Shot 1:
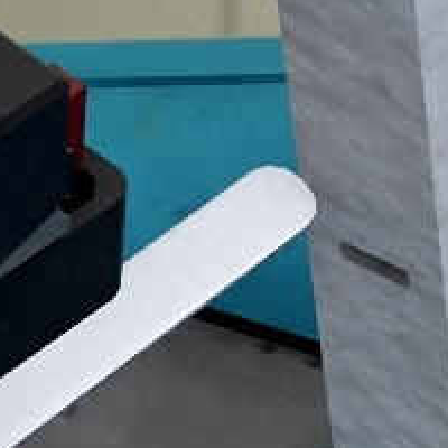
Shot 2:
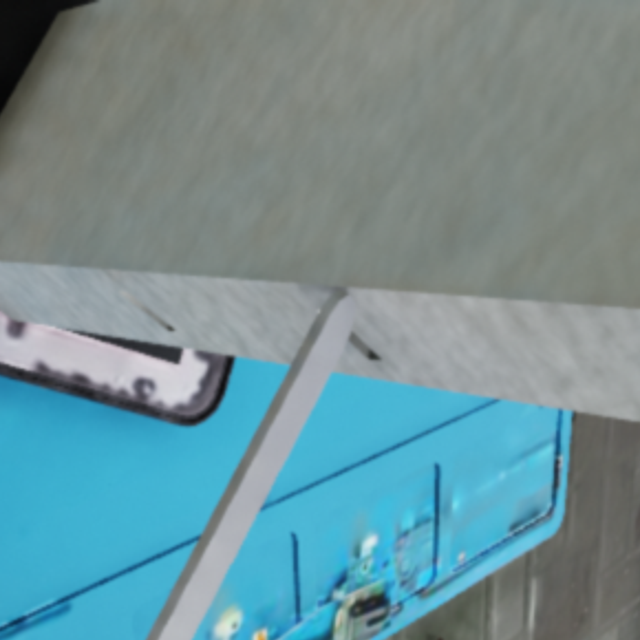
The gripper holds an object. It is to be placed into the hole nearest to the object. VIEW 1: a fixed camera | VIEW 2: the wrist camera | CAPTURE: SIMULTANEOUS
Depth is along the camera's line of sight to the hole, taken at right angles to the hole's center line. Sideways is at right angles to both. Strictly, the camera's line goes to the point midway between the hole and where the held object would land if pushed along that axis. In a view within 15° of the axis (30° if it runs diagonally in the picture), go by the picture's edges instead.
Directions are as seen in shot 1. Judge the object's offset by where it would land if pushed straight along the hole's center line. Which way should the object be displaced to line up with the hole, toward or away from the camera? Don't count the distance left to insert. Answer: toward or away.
toward
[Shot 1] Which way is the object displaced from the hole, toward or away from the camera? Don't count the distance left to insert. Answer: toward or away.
away
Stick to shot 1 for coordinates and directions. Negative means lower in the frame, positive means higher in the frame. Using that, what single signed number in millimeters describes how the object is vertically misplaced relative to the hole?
+9.2 mm
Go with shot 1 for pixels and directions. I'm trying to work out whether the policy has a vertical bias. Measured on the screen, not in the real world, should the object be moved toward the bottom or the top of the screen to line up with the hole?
Bottom
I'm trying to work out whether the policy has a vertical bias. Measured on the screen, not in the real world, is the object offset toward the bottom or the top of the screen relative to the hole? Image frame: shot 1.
Top
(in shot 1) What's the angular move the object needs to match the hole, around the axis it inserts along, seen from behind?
31 degrees counterclockwise
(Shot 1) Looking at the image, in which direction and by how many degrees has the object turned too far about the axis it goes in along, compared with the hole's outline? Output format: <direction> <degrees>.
clockwise 31
